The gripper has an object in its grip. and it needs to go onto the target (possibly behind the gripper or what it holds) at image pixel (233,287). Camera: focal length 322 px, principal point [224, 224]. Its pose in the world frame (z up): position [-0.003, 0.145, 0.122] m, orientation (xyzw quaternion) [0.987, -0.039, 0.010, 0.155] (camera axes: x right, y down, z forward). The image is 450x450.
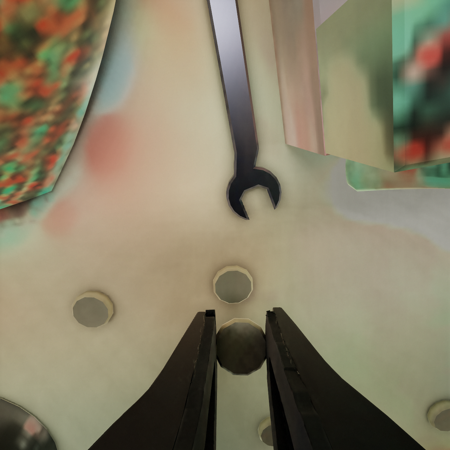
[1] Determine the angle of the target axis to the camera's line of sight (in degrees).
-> 28.8°

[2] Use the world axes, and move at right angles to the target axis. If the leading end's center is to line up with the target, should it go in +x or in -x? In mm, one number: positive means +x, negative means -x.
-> -0.3

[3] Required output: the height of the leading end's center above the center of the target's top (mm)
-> 32.1 mm

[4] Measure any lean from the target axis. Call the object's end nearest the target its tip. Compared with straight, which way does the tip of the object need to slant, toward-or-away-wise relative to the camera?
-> Toward the camera

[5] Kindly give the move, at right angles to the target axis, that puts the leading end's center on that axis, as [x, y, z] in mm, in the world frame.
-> [-0.3, 2.0, 0.0]

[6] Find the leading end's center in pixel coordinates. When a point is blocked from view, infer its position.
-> [240, 344]

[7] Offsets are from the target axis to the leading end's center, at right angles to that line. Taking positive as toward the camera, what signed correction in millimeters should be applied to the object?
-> +2.0 mm

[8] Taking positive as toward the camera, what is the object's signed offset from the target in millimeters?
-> -2.0 mm

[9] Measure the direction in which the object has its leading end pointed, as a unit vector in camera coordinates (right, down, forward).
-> [0.02, 0.13, 0.99]

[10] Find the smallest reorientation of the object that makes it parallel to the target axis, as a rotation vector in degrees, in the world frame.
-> [26, 1, 0]

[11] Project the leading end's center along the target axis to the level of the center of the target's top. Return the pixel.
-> [234, 291]

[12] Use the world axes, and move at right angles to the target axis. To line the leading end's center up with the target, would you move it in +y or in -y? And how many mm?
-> +y, 2.0 mm

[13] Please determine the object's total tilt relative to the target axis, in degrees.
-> 25.6°
